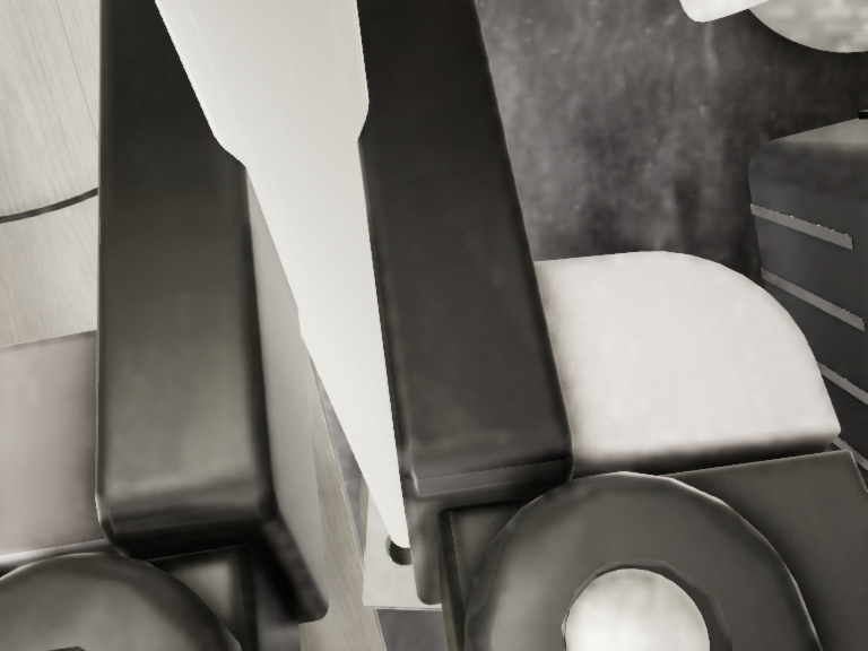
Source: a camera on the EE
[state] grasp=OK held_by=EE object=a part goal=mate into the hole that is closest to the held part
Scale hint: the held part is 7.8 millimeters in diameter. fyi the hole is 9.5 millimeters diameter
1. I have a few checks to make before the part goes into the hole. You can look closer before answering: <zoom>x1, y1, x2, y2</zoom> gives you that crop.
<zoom>380, 460, 500, 580</zoom>
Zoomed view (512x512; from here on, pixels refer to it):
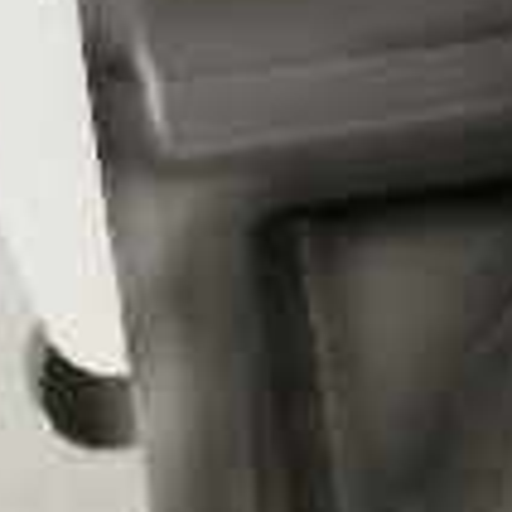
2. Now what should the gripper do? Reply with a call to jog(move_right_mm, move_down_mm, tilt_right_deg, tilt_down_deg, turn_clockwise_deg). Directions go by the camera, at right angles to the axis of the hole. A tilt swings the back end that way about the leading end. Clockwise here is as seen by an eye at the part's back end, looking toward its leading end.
jog(-1.0, 2.1, -1, 1, 0)
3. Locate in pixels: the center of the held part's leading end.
(112, 300)
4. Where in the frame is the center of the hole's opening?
(108, 365)
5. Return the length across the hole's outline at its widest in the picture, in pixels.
171
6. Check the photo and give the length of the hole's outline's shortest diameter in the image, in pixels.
165
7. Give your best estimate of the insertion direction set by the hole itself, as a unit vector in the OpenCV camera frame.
[0.02, 0.30, 0.95]
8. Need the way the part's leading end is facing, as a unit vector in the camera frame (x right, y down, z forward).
[0.00, 0.31, 0.95]
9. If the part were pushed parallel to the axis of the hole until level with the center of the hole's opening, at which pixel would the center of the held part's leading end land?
(126, 328)
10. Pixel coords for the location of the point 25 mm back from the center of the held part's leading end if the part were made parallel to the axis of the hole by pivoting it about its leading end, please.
(86, 248)
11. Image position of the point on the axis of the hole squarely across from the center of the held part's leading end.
(92, 339)
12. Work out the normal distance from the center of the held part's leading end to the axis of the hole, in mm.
2.3
